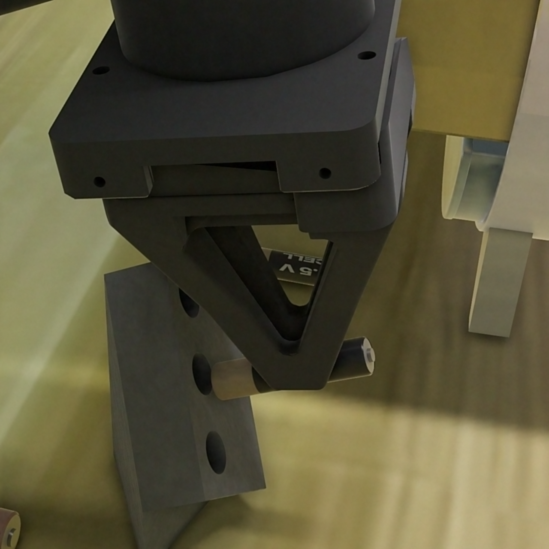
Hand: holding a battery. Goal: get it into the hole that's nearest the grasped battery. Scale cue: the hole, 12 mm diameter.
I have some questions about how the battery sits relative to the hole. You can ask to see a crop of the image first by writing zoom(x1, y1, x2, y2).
zoom(170, 330, 270, 430)
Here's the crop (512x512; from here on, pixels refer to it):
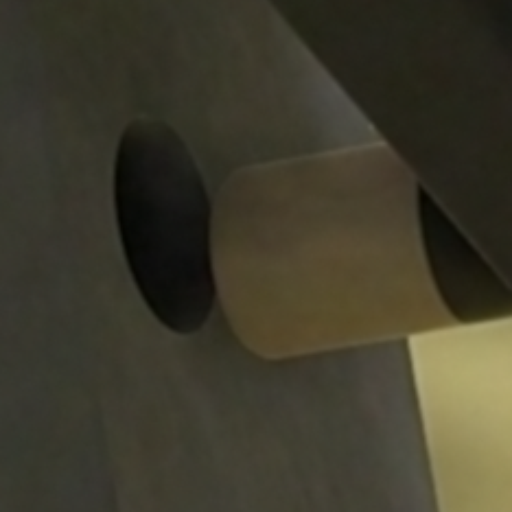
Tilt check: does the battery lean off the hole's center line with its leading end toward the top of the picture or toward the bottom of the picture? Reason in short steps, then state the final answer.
Leading end at (246, 265)
10 mm back along its center line: (417, 235)
If it were straight, that would be at (414, 228)
The difference has a component of 7.4 px toward the bottom of the picture
At about 18.86 px/mm, that's 7.4 / 18.86 = 0.4 mm
Its back end leans asin(0.4 / 10) = 2° that way, so its leading end points toward the top of the picture
Answer: up
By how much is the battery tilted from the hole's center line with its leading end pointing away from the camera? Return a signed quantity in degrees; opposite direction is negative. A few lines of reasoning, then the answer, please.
If it were straight, the battery would be seen about 65° from end-on
It's seen about 67° from end-on
Its back end leans 67 - 65 = 2° further from the camera, so its leading end points nearer to the camera
Answer: -2
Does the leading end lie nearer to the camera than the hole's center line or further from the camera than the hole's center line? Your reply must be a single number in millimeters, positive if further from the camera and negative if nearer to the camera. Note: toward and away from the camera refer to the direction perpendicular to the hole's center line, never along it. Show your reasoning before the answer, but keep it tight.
Leading end at (246, 265), hole at (166, 224)
Gap along the axis ≈ 3.2 mm
Pushed straight in, it lands at (193, 276)
Its miss has a component of 15.2 px further from the camera
Scale that way ≈ 7.95 px/mm
Offset = 15.2 / 7.95 = 1.9 mm
Answer: 1.9
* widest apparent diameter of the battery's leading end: 193 px
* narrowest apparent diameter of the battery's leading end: 74 px
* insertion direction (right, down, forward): [-0.91, 0.23, 0.36]
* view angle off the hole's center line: 65°
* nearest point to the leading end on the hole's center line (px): (219, 212)
